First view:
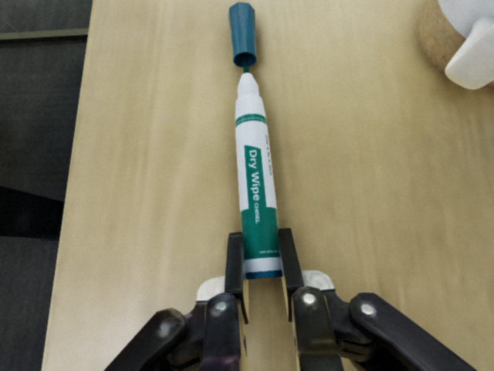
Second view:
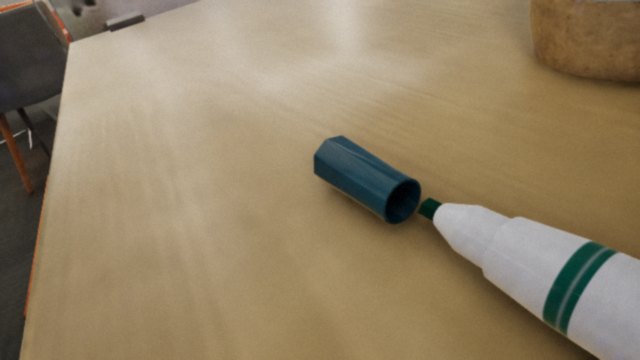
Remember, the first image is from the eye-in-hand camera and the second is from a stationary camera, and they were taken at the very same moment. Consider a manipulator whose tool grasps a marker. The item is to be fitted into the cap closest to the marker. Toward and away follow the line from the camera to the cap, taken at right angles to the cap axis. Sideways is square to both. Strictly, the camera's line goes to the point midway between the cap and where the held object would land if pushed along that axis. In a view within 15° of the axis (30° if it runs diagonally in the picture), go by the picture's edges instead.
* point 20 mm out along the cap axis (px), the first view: (247, 89)
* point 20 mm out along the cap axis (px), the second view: (461, 238)
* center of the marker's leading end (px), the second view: (419, 205)
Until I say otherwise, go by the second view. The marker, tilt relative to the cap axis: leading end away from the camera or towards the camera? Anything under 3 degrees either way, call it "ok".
ok
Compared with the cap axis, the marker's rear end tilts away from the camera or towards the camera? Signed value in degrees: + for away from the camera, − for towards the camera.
-2
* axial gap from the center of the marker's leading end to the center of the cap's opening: 6.2 mm
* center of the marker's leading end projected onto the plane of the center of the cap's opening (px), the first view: (245, 57)
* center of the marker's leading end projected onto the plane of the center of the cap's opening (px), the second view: (403, 195)
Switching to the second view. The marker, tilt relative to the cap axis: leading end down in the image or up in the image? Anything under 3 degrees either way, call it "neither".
neither
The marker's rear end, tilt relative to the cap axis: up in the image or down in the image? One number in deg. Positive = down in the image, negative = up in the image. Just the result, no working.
-2
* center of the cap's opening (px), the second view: (402, 202)
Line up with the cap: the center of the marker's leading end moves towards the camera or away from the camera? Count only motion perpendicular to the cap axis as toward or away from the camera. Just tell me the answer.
away
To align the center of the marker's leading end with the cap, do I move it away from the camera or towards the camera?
away
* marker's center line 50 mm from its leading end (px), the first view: (252, 142)
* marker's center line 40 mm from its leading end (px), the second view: (583, 293)
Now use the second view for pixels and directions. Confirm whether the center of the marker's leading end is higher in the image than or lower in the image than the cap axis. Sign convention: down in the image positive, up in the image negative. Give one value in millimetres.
-1.6
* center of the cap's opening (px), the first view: (244, 60)
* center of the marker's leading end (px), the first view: (246, 66)
